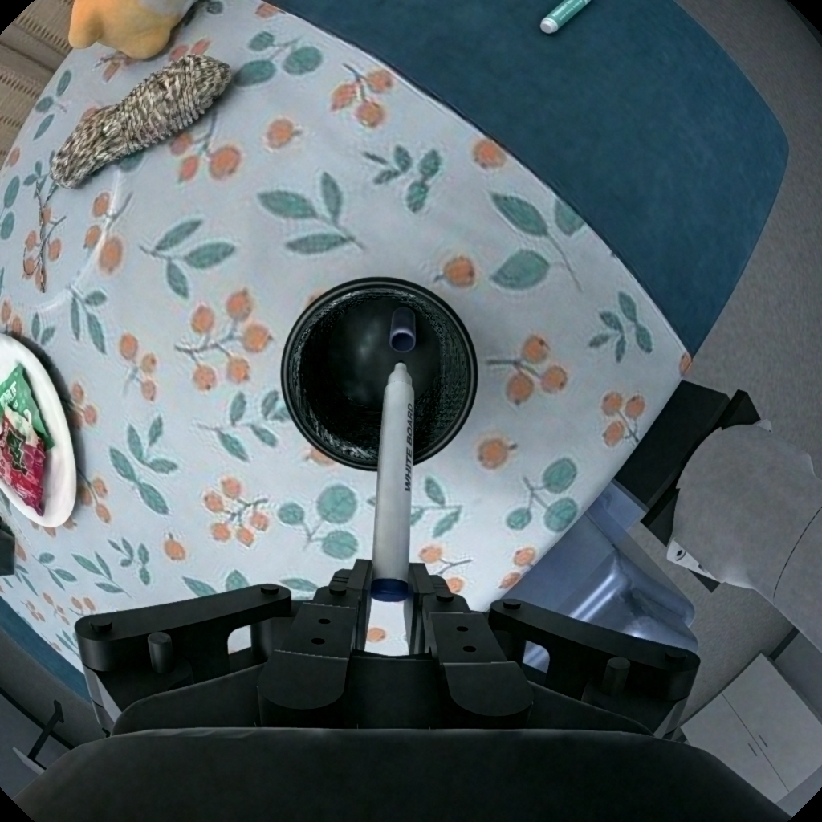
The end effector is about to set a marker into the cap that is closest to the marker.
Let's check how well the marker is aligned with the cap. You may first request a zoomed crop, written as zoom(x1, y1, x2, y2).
zoom(360, 310, 460, 410)
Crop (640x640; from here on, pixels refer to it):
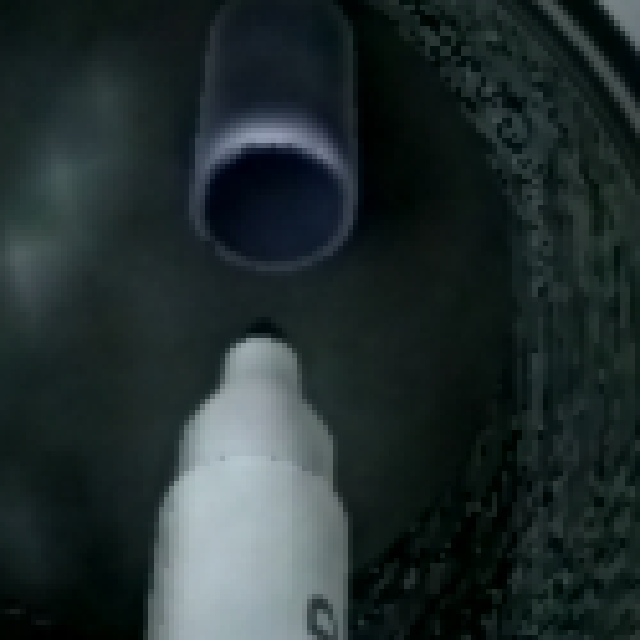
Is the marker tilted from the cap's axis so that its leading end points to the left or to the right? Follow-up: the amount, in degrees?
Right, 0.2°
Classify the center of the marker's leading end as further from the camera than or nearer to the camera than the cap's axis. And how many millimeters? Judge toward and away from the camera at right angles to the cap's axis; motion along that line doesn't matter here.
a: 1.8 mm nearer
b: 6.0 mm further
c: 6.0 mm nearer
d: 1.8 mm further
a
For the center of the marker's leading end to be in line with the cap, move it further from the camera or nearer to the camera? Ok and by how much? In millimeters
Further, 1.8 mm
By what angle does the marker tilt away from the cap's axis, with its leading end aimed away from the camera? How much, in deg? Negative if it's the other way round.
0.4
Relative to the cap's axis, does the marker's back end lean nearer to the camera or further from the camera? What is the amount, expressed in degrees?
Nearer, 0.4°
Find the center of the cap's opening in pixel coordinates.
(273, 207)
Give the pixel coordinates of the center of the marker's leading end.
(264, 324)
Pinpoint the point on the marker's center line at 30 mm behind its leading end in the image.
(250, 558)
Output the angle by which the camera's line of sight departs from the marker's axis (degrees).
38.9°
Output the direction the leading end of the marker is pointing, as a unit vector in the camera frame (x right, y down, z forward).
[0.02, -0.72, 0.69]
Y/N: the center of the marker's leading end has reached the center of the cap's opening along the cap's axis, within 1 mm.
No
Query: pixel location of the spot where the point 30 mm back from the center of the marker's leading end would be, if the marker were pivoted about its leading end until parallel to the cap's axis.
(252, 559)
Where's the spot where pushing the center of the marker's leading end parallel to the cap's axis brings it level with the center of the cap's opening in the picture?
(270, 192)
